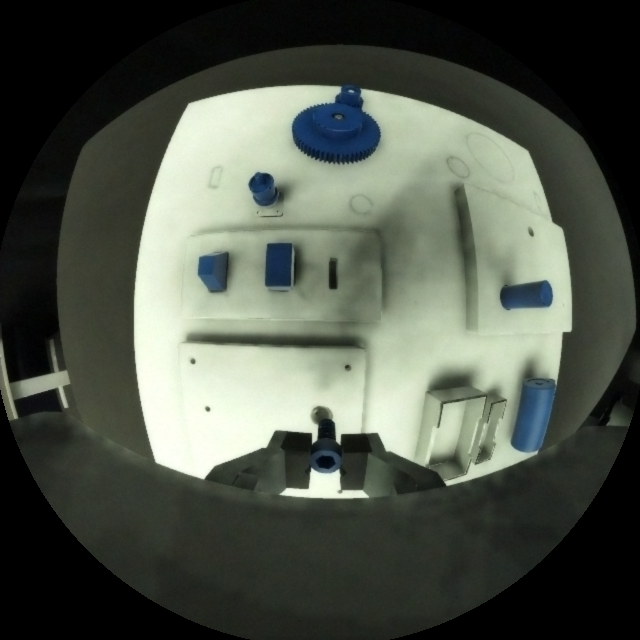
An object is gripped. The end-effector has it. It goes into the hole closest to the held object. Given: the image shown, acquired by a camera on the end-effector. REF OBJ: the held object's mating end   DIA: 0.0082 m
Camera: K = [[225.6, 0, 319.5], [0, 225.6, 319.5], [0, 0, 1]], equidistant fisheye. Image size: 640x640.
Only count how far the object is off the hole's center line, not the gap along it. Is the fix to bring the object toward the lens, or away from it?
Away from the lens, 4.1 mm.

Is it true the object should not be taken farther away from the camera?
No

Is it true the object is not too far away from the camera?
Yes

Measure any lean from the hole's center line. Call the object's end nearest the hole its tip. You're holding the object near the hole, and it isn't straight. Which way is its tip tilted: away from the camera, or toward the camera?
toward

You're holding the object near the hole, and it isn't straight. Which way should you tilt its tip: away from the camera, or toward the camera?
away

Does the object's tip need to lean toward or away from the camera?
It needs to lean away from the camera.

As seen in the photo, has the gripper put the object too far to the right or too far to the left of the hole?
It has put it too far to the right.

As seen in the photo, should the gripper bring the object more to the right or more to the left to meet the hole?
It should bring it more to the left.

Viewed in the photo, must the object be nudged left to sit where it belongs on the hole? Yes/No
Yes

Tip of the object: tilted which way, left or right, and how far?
5° to the right

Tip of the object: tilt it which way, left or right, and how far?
5° to the left
